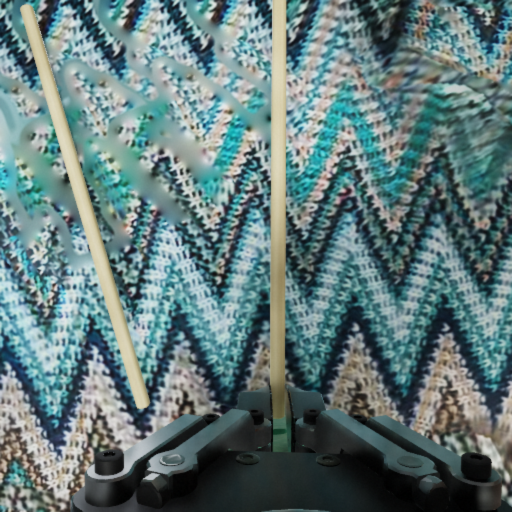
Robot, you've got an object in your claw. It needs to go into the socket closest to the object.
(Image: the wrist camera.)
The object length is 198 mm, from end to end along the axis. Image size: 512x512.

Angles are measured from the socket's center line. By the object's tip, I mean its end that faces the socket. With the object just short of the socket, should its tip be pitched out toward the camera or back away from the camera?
Back away from the camera

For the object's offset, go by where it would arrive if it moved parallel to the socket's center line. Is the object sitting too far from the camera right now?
Yes

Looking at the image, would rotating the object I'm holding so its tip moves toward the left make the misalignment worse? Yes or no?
Yes
